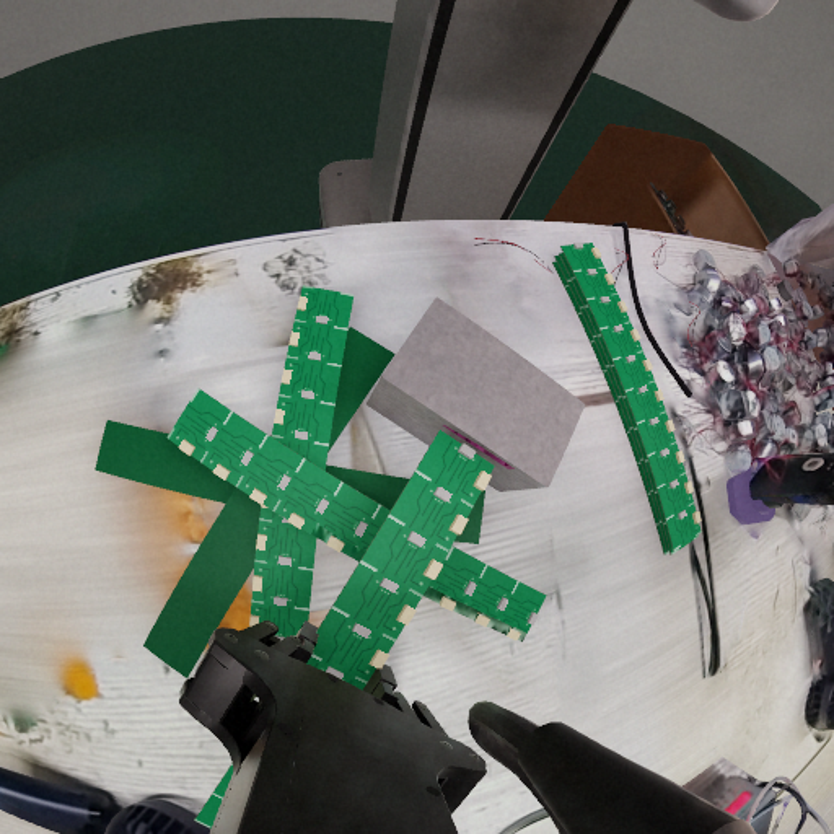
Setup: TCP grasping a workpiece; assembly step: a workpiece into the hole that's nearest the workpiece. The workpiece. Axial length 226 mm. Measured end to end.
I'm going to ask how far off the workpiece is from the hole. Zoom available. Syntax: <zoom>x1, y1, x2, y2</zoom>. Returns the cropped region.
<zoom>240, 330, 560, 650</zoom>
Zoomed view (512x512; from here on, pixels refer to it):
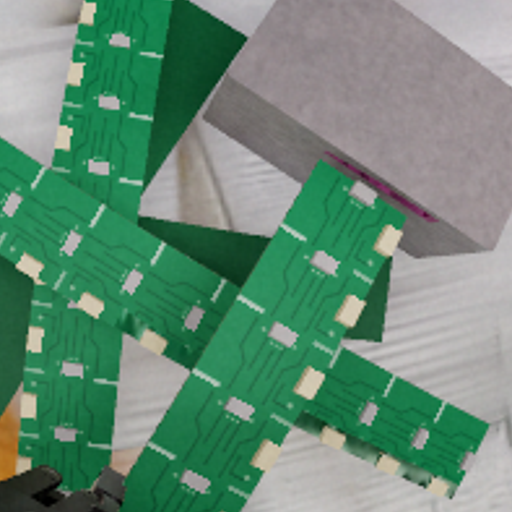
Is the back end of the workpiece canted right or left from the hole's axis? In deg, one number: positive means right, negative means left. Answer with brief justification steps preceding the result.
Leading end at (365, 187)
50 mm back along its center line: (277, 343)
If it were straight, that would be at (275, 343)
The difference has a component of 1.5 px right
At about 3.77 px/mm, that's 1.5 / 3.77 = 0.4 mm
Its back end leans asin(0.4 / 50) = 0° that way
Final answer: 0
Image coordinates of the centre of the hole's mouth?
(382, 186)
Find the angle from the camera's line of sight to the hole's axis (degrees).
72
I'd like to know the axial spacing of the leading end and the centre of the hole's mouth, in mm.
2.8
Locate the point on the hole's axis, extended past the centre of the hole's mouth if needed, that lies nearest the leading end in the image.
(377, 195)
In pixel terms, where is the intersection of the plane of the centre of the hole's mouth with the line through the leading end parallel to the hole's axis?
(369, 179)
